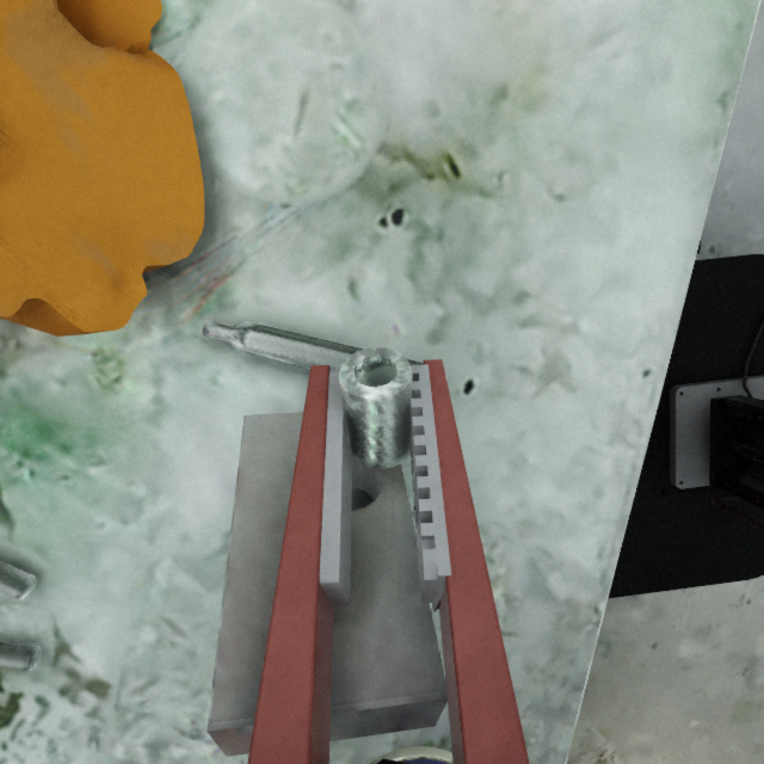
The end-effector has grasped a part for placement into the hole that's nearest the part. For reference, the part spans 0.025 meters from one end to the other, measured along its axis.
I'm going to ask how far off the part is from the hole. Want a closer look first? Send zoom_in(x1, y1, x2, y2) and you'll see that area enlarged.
zoom_in(180, 300, 470, 590)
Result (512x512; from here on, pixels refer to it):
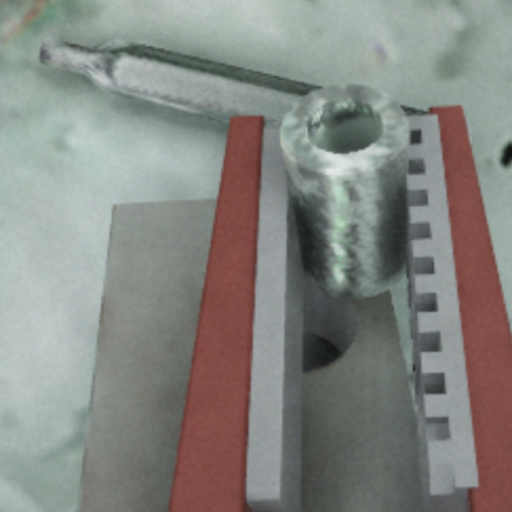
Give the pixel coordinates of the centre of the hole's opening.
(290,320)
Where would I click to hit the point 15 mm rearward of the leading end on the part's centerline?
(349,186)
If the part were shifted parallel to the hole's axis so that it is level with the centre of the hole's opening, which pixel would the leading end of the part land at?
(350,318)
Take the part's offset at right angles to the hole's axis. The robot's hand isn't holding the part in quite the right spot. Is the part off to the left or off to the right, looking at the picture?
It's off to the right.
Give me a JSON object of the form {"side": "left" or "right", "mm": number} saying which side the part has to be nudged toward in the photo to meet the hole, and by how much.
{"side": "left", "mm": 8.3}
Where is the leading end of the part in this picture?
(355,258)
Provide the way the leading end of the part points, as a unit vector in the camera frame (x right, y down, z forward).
[0.05, 0.66, 0.75]
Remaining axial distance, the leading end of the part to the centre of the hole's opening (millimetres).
12.6 mm
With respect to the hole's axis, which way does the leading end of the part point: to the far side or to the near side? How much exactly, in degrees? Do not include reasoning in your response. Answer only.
7° to the far side
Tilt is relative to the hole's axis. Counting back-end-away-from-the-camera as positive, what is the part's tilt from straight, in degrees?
-7 degrees
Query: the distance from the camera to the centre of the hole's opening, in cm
11.7 cm
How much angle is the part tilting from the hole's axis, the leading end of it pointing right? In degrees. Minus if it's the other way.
6
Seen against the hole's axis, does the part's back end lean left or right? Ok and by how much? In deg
6° left
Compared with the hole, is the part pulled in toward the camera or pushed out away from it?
Pushed out
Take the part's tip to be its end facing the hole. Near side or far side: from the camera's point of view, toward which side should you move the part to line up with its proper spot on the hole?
Near side
